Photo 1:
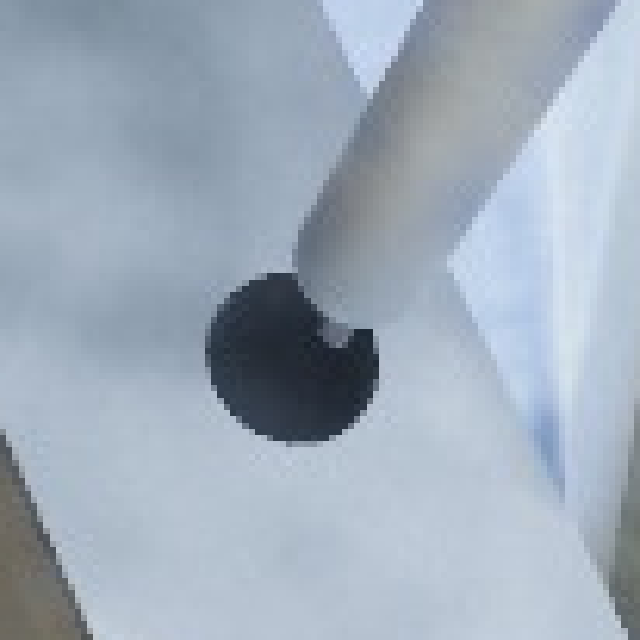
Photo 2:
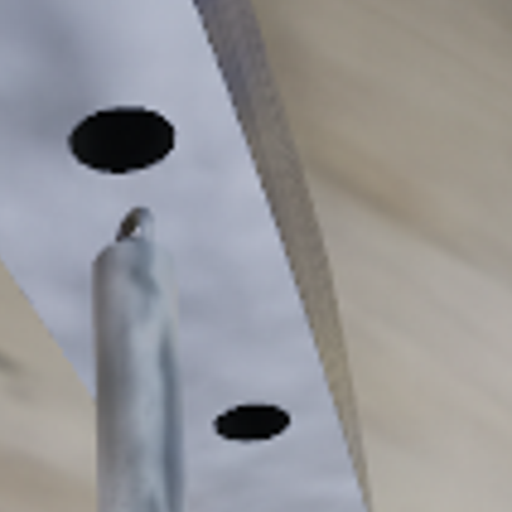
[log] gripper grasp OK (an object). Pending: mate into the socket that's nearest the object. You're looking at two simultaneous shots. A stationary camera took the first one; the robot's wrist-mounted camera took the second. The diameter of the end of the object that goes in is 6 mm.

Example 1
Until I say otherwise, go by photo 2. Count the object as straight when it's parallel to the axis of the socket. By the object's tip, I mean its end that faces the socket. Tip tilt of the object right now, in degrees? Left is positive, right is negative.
-3°
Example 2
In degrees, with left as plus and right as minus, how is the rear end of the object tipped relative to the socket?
+3°
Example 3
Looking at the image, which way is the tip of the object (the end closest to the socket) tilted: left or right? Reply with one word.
right
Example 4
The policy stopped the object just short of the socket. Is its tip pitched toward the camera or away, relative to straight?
Its tip is pitched away from the camera.
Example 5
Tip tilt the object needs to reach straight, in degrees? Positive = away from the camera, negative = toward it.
-2°
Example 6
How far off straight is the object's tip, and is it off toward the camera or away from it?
2°, away from the camera
